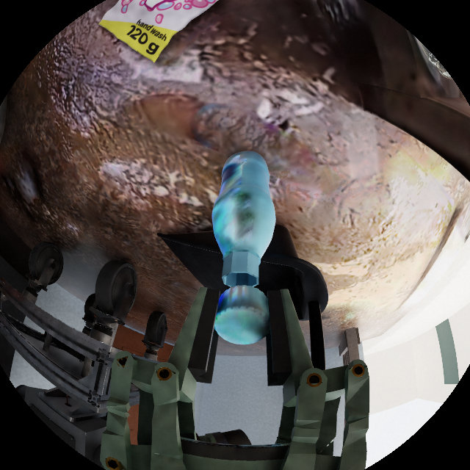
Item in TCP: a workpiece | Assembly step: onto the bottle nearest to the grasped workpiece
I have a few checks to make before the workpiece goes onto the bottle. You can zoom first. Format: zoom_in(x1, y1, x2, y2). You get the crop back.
zoom_in(210, 250, 310, 350)
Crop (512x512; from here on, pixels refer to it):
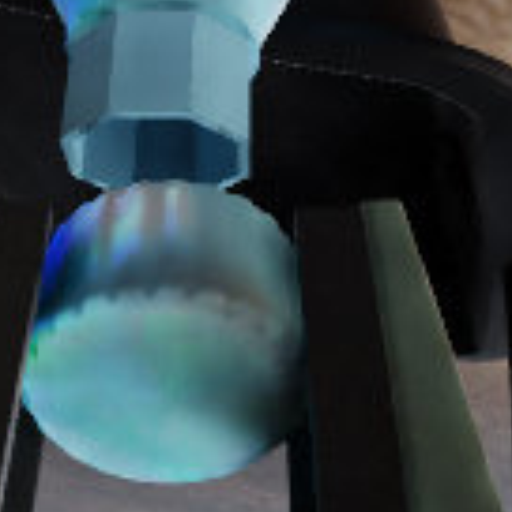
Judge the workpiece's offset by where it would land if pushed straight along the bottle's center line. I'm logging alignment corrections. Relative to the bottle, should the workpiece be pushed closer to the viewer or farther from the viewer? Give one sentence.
It should be pushed farther from the viewer.
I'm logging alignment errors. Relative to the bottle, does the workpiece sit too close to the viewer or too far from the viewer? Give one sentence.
It sits too close to the viewer.
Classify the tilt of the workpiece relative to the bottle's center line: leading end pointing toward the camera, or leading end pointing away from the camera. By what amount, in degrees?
away, 31 deg
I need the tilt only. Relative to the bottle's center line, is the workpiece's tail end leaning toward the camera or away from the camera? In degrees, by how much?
toward, 31 deg
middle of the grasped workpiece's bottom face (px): [170, 286]
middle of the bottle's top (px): [156, 159]
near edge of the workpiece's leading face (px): [178, 177]
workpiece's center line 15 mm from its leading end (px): [166, 369]
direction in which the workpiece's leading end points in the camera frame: [0.07, -0.28, 0.96]
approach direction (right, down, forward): [0.07, -0.73, 0.68]
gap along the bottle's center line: 19.5 mm
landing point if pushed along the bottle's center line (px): [178, 148]
